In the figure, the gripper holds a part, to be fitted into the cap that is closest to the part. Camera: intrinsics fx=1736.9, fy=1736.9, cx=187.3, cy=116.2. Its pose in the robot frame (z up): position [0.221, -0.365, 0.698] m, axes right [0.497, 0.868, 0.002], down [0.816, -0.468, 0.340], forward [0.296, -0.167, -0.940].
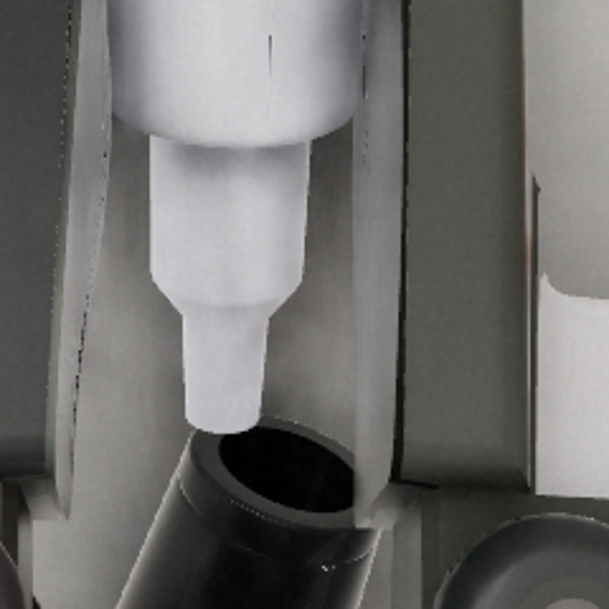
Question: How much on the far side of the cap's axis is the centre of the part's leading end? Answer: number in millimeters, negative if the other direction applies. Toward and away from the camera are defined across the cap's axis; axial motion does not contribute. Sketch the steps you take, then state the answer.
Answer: Leading end at (222, 427), cap at (289, 468)
Gap along the axis ≈ 3.2 mm
Pushed straight in, it lands at (208, 466)
Its miss has a component of 26.1 px closer to the camera
Scale that way ≈ 6.7 px/mm
Offset = 26.1 / 6.7 = 3.9 mm
Answer: -3.9

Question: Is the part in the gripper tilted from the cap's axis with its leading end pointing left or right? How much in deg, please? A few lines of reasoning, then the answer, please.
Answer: Leading end at (222, 427)
20 mm back along its center line: (229, 164)
If it were straight, that would be at (308, 176)
The difference has a component of 77.8 px left
At about 14.83 px/mm, that's 77.8 / 14.83 = 5.2 mm
Its tail end leans asin(5.2 / 20) = 15° that way, so its leading end points right
Answer: 15° right

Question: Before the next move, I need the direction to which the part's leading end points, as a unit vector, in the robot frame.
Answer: [0.86, -0.51, 0.01]

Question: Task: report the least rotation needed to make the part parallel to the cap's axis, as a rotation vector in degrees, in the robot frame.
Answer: [0, 0, -15]

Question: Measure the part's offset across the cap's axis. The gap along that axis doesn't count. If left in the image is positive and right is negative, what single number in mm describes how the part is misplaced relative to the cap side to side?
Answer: +5.6 mm

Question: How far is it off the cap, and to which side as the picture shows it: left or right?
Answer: 5.6 mm to the left
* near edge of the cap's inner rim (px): (278, 504)
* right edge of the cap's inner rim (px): (361, 494)
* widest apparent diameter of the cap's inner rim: 151 px
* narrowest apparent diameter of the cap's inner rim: 71 px
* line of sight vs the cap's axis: 62°
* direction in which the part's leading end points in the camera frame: [-0.02, 0.94, 0.33]
